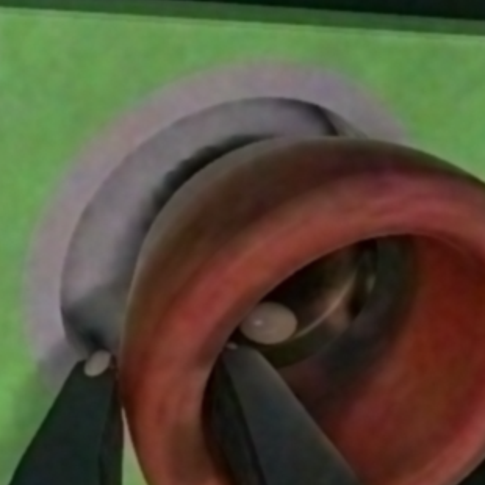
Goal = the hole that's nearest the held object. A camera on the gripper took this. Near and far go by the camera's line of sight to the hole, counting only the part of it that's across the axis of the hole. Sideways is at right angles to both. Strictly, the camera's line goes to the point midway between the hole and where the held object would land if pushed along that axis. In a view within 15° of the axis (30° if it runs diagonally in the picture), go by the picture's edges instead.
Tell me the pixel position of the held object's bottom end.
(267, 261)

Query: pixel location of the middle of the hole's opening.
(242, 272)

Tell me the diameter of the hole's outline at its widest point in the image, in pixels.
370

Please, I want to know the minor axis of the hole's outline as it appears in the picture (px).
295

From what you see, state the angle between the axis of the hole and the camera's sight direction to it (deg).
41.2

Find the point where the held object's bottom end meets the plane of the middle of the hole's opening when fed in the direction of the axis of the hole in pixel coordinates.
(261, 255)

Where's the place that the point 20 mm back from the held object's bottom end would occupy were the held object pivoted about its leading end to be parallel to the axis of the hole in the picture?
(323, 328)

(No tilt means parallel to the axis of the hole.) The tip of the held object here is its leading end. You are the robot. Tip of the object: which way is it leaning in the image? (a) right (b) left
a

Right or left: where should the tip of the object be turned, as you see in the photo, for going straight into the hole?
left

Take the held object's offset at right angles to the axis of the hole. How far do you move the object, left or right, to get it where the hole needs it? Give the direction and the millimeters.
5.0 mm left

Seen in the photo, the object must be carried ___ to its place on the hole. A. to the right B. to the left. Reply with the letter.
B

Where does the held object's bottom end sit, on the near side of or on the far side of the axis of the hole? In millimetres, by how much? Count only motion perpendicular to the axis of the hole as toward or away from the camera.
0.3 mm to the near side

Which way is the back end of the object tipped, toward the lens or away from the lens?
Away from the lens

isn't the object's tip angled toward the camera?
yes

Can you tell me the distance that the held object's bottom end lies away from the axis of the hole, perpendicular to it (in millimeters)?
5.0
